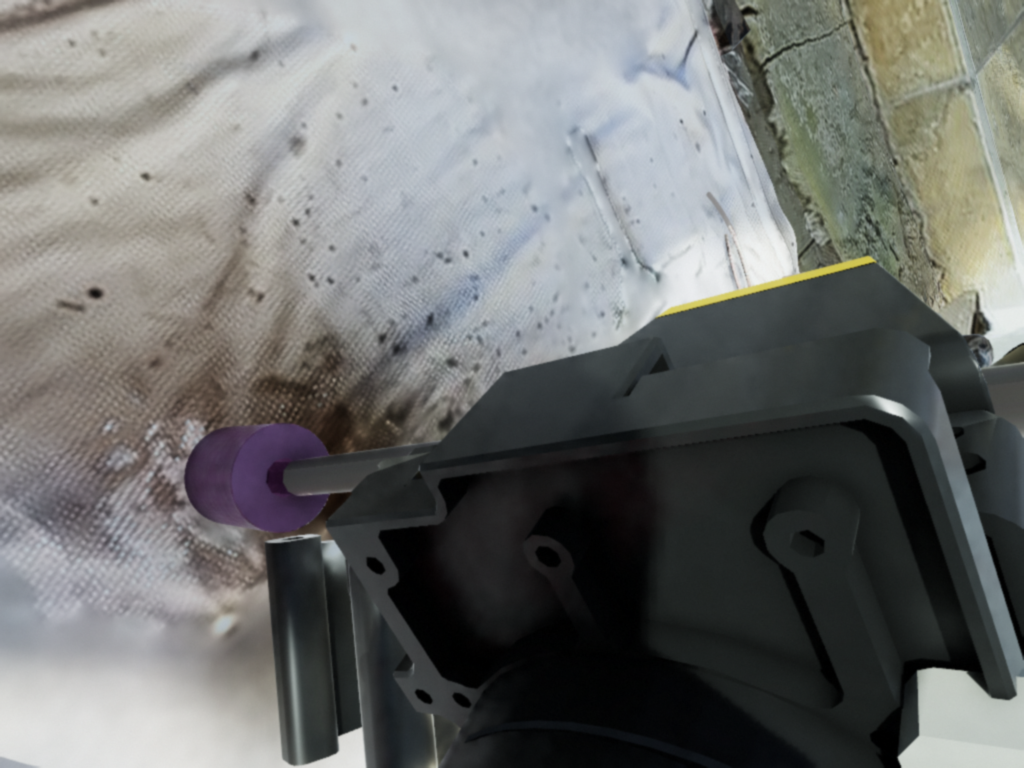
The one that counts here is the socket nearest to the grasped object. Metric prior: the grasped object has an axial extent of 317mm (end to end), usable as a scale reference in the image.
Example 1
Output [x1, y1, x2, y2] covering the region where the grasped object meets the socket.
[230, 430, 350, 550]
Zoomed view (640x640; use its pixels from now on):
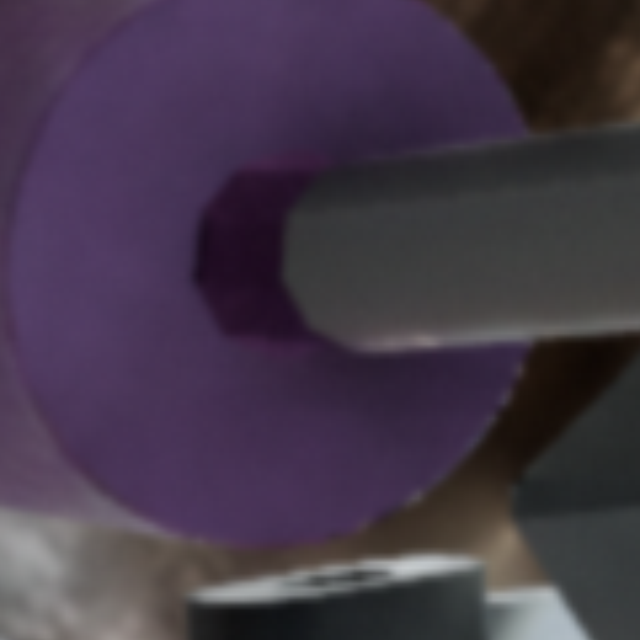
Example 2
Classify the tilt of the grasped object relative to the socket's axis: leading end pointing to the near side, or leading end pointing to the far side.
Near side
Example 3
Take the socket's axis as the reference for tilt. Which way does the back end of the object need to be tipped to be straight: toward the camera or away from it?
The back end needs to be tipped toward the camera.
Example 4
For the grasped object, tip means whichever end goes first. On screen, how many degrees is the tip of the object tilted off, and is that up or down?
4.3°, down
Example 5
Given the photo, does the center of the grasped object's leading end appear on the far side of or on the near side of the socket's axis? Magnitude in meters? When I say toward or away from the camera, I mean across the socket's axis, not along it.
0.0029 m to the far side
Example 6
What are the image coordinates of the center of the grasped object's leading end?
(351, 254)
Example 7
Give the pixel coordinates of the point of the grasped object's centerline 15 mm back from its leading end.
(493, 242)
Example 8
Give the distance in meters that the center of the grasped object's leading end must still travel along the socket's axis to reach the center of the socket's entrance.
0.0023 m
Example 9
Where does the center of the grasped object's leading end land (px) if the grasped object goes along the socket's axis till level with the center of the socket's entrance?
(334, 253)
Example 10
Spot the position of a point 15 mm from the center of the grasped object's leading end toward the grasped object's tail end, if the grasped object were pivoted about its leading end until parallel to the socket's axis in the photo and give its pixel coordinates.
(468, 259)
